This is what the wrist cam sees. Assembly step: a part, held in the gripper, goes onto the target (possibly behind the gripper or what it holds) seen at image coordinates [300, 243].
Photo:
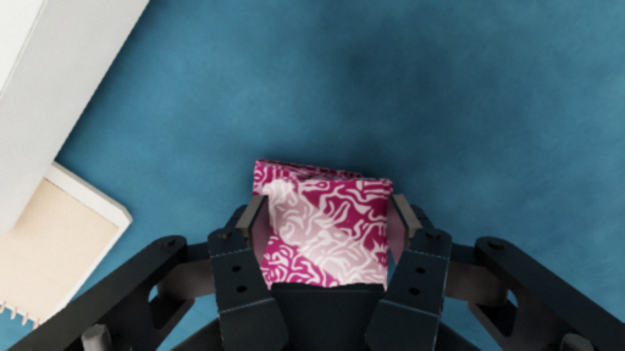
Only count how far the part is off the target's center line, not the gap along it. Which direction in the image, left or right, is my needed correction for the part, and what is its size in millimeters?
Left, 17.1 mm
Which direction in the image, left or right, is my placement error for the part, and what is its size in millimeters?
Right, 17.1 mm
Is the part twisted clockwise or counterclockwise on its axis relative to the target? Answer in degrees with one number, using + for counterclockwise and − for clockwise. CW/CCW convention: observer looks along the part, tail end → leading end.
10
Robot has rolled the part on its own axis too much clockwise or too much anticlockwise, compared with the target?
anticlockwise
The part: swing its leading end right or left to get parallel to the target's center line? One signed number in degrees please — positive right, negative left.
1
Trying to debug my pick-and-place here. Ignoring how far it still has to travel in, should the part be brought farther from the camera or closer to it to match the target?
Farther
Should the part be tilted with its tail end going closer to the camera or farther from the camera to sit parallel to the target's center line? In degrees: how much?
16° farther
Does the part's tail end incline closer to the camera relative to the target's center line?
yes
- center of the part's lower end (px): (330, 260)
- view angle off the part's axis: 28°
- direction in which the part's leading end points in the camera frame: [0.05, -0.22, 0.97]
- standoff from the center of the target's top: 12.8 mm
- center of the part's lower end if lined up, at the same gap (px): (296, 260)
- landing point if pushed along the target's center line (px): (331, 244)
